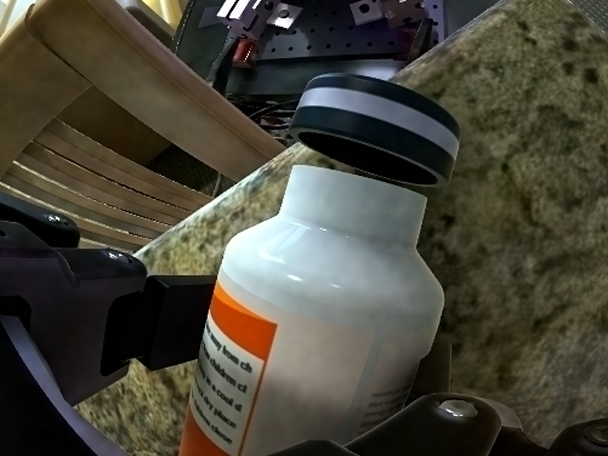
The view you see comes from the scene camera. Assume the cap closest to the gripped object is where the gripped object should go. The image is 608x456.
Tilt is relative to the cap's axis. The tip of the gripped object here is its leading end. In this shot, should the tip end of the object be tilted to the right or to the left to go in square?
It should be tilted to the right.
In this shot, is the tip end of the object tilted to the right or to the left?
It's tilted to the left.
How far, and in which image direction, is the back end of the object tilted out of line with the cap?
5.0° to the right
